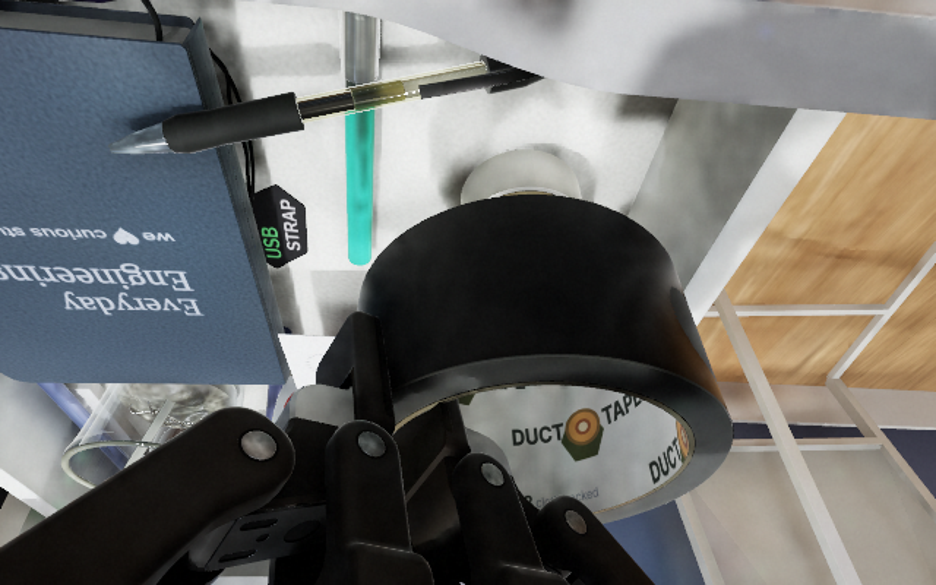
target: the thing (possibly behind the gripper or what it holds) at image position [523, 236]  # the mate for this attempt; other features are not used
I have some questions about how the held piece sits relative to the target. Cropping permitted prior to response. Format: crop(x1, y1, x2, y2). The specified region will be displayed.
crop(270, 55, 800, 585)
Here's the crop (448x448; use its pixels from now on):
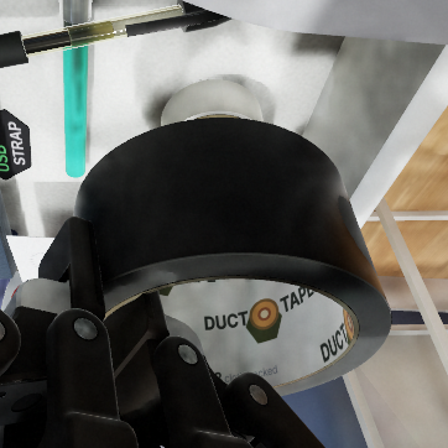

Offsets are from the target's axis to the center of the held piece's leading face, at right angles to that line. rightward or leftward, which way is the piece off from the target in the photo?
leftward

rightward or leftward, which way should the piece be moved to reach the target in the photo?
rightward

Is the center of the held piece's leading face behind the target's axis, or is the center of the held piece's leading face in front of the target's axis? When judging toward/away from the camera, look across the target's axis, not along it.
in front

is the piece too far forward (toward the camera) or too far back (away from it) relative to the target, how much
too far forward, 14.4 mm

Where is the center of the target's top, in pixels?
[214, 152]

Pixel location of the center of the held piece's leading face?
[208, 220]

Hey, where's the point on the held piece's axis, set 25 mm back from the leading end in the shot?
[213, 279]

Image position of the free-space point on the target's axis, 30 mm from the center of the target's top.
[220, 204]

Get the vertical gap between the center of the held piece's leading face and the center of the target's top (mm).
48.2

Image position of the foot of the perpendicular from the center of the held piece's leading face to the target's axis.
[224, 240]

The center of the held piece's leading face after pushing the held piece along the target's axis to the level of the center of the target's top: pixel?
[200, 131]
